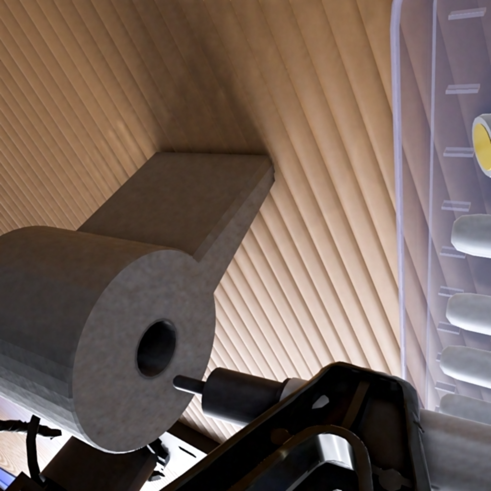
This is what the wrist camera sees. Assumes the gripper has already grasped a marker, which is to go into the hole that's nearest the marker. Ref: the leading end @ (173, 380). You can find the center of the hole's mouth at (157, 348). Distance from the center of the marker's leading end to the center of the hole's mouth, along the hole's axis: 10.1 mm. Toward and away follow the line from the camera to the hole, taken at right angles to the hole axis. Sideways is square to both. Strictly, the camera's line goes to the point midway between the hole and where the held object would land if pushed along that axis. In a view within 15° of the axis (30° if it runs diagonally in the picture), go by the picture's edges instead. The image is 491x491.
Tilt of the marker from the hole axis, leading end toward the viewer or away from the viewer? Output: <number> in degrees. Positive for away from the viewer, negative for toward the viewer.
-3
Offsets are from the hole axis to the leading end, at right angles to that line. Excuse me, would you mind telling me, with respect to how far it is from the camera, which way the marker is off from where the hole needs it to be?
Too near the camera
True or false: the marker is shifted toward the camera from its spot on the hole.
True
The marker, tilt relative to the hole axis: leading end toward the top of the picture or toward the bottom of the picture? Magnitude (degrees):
4° down
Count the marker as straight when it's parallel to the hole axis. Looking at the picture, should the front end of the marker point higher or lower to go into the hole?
higher
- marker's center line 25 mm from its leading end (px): (291, 412)
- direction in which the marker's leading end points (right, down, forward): [-0.89, -0.09, 0.46]
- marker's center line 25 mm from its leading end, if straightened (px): (286, 422)
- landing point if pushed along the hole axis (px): (137, 366)
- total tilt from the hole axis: 5°
